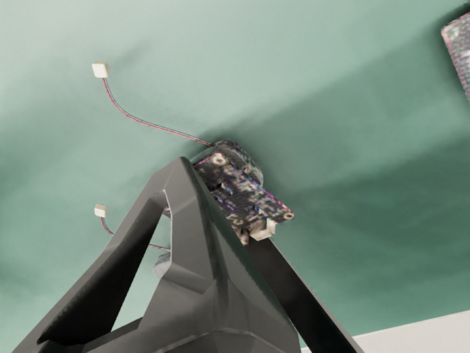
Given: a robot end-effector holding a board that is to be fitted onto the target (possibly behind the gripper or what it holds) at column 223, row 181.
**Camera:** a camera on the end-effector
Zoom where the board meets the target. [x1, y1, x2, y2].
[120, 100, 340, 320]
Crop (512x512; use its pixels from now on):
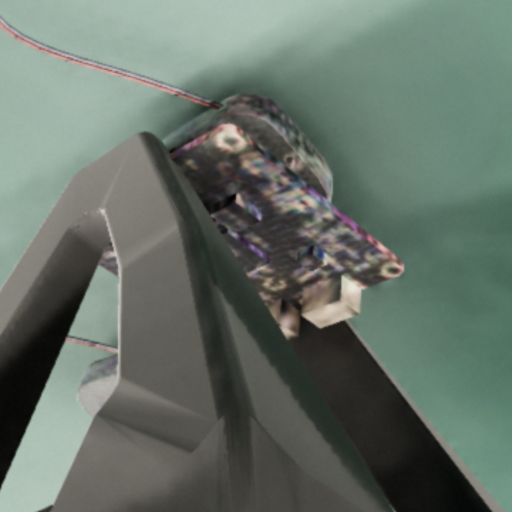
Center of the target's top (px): (241, 189)
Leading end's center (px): (226, 241)
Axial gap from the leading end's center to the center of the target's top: 12 mm
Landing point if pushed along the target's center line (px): (240, 191)

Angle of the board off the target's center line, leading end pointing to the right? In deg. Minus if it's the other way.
-4.7

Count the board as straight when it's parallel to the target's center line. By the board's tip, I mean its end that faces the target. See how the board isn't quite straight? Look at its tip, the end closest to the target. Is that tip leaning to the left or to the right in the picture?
Left

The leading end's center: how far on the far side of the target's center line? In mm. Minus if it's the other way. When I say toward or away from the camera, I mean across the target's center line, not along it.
0

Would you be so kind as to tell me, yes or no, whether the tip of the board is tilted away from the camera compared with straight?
No

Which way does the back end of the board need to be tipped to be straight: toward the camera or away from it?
The back end needs to be tipped toward the camera.
